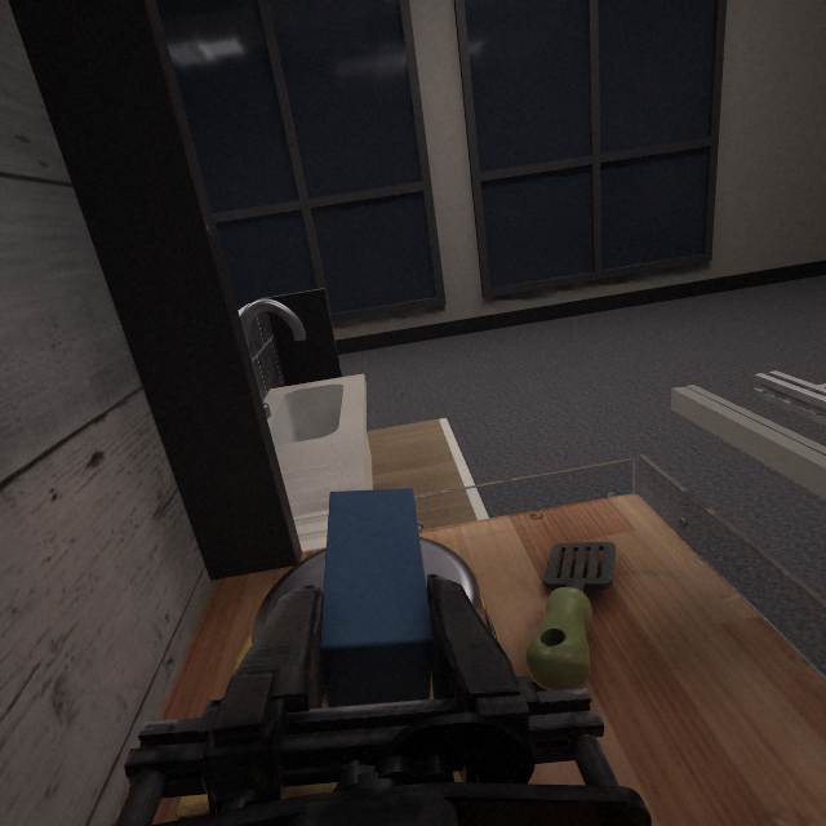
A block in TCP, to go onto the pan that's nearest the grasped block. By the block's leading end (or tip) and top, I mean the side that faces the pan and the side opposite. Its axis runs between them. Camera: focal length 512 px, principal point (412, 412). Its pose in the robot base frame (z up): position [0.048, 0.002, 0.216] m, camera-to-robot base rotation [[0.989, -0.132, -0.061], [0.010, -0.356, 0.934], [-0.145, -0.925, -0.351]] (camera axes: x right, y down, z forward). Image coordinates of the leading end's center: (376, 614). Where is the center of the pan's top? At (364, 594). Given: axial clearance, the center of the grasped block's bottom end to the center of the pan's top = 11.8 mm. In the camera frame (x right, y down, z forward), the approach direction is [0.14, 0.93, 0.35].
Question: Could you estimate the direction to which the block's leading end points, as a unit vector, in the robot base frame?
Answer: [-0.16, 0.21, -0.96]
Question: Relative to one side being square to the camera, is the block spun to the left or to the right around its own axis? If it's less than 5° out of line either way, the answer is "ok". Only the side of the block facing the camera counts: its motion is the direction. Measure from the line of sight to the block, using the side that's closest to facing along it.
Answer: ok
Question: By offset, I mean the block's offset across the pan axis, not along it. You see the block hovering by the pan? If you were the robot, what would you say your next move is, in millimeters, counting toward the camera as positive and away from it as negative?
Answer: -26 mm
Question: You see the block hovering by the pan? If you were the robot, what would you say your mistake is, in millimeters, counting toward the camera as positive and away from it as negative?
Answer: +26 mm
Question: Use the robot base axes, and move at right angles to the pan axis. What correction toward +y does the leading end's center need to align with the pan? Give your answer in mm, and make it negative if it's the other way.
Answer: 25
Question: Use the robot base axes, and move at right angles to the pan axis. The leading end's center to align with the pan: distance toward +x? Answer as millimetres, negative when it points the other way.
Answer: -9
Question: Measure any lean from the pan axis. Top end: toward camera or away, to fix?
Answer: away
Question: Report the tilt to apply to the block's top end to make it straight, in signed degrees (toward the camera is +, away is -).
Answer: -14°
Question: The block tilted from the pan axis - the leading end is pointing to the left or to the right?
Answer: Left
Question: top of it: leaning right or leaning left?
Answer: right
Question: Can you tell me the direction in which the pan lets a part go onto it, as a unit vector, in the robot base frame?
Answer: [0.00, 0.00, -1.00]
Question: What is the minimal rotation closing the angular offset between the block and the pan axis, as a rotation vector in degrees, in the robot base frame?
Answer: [-12, -9, 0]
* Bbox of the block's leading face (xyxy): [327, 544, 430, 709]
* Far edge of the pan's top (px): (352, 536)
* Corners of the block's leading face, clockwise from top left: (335, 548), (411, 544), (430, 700), (327, 709)
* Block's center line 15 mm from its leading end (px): (375, 585)
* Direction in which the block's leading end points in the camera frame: [-0.02, 0.84, 0.54]
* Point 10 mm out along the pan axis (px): (360, 573)
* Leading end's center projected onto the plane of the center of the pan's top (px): (381, 640)
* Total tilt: 15°
